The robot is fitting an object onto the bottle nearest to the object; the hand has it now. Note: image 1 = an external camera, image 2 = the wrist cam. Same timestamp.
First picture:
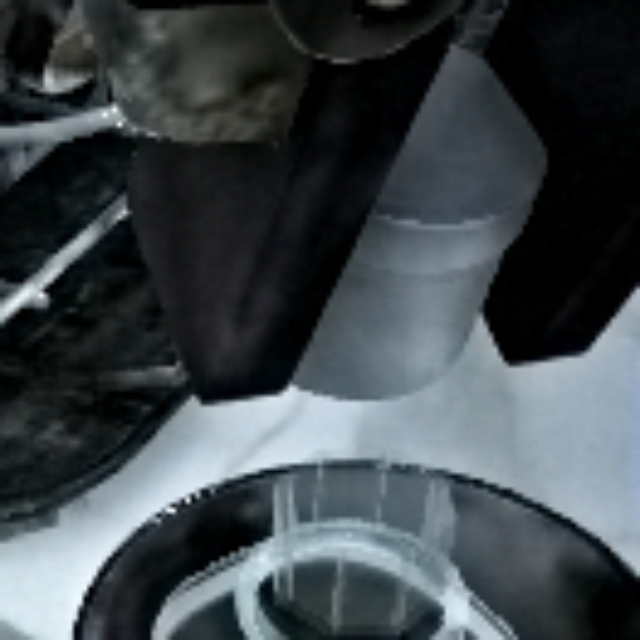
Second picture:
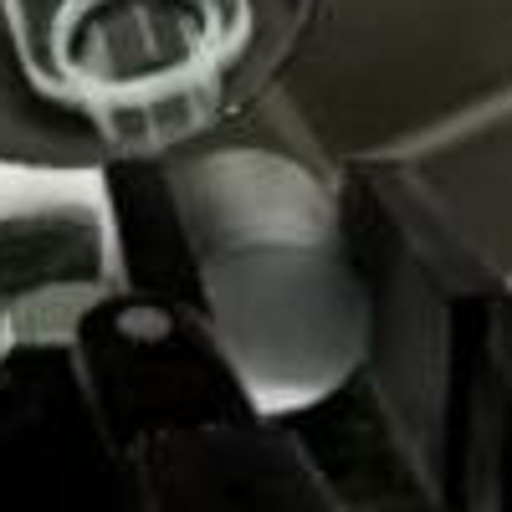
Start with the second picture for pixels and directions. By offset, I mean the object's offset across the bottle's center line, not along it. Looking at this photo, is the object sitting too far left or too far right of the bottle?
It's sitting too far right.

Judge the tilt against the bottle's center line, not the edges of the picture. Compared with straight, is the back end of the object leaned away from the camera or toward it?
Toward the camera

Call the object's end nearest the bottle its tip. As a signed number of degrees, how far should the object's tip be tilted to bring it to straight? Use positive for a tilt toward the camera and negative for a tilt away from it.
+14°

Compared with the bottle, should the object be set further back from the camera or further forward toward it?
Further forward

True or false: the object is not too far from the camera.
False
